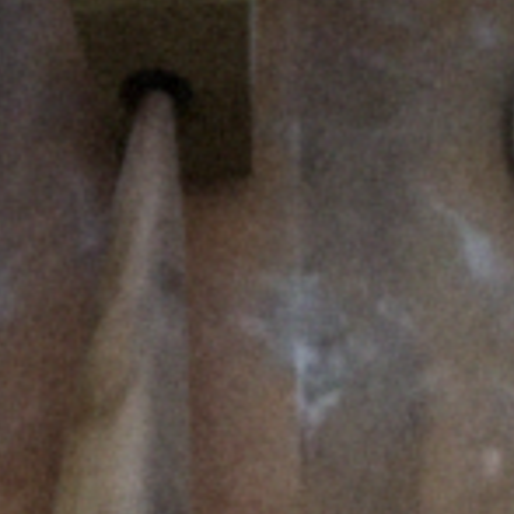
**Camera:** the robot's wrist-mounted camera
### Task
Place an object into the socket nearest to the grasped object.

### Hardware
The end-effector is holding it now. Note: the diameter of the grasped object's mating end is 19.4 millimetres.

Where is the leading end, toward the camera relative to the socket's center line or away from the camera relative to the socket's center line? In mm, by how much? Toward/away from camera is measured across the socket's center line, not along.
Toward, 3 mm

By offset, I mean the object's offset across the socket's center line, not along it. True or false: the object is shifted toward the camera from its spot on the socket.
True

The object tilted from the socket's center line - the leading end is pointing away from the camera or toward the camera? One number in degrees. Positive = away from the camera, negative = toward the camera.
-4

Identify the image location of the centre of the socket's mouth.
(156,96)

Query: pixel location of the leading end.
(156,95)

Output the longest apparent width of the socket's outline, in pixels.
76 px

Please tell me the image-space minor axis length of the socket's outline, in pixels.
52 px

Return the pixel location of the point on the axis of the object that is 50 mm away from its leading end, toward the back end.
(142,268)

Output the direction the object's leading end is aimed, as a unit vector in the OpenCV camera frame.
[0.07, -0.97, 0.23]

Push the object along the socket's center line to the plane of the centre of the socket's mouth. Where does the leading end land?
(157,89)
